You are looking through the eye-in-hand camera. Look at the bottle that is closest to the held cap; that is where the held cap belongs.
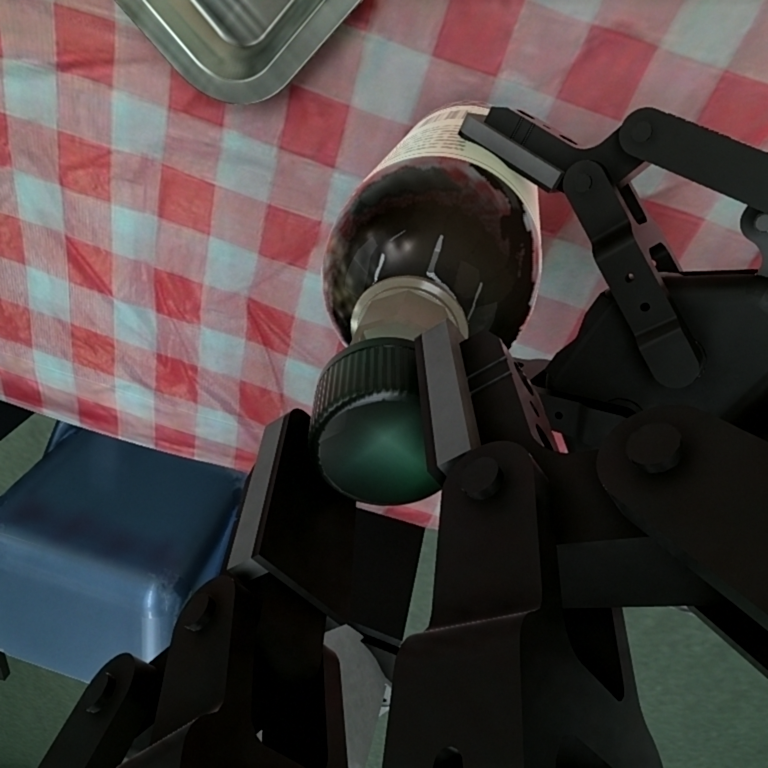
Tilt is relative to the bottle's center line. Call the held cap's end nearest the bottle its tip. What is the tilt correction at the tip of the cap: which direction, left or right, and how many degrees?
Right, 12°

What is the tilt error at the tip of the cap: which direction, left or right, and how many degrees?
Left, 12°

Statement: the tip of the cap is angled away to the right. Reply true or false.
false

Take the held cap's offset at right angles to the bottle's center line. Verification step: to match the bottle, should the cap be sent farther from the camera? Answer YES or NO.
NO

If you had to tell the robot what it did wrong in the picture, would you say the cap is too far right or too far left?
I'd say it's too far right.

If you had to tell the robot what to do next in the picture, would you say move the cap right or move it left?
I'd say move it left.

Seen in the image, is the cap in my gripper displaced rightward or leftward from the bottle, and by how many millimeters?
Rightward, 0.6 mm
